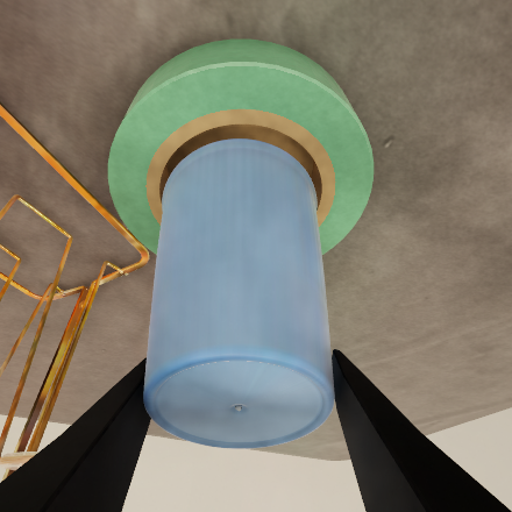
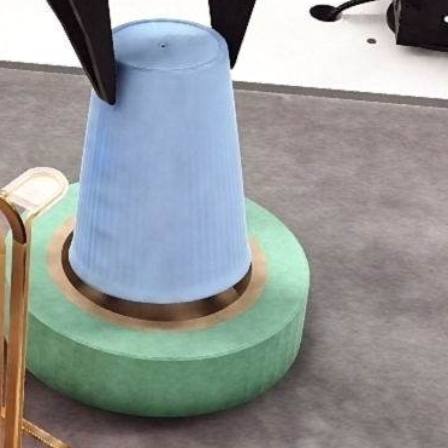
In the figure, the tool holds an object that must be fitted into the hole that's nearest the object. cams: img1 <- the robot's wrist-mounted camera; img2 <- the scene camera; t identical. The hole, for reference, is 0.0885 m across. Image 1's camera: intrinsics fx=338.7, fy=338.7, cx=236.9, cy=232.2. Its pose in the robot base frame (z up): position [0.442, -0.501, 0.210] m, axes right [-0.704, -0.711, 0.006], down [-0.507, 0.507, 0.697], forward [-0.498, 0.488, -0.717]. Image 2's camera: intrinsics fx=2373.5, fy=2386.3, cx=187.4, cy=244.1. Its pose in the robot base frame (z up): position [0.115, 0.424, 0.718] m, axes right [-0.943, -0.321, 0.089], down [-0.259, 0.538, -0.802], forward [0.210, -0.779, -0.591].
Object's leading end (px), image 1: (239, 212)
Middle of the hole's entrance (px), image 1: (240, 199)
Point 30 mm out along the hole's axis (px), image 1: (241, 237)
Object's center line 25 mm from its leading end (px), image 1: (239, 240)
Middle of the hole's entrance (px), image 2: (156, 261)
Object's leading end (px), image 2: (160, 256)
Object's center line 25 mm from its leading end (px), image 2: (160, 208)
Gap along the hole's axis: 5.9 mm
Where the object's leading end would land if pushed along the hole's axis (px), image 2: (159, 266)
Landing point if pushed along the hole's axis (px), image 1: (239, 205)
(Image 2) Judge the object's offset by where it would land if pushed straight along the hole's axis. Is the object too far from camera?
No
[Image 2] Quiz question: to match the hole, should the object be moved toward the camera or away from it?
Away from it
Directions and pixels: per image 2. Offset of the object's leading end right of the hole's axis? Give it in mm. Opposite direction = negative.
1.3
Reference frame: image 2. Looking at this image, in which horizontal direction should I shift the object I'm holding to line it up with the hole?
To the left.
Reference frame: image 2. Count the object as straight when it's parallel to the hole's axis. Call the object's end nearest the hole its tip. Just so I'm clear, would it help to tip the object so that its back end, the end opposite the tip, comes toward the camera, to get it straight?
Yes
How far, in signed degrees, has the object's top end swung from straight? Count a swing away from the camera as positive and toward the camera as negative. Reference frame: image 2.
+6°
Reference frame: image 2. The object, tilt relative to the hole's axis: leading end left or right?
Right
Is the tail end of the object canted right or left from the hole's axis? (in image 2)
Left
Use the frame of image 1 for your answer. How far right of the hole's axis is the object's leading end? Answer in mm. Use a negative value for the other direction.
-0.9
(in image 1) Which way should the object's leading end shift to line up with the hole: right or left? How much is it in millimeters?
0.9 mm right
